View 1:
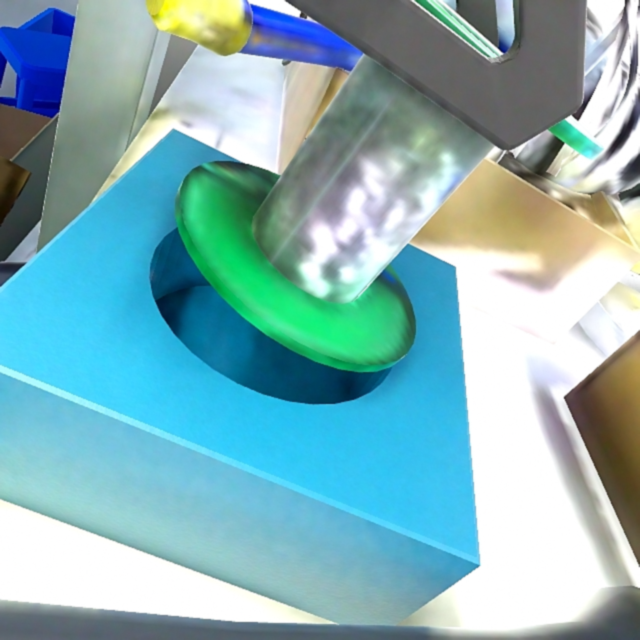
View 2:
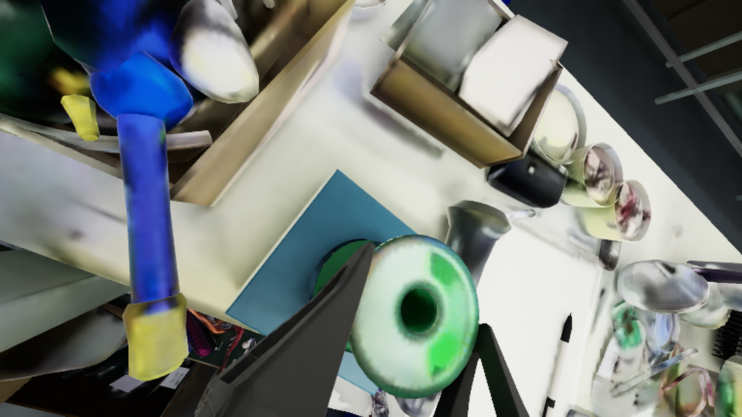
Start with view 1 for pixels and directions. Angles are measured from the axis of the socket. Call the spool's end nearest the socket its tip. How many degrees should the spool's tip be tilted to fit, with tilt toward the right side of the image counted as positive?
9°
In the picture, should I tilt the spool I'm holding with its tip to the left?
No
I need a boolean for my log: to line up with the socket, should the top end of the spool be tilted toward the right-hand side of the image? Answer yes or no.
no
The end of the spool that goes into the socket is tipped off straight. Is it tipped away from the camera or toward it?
toward
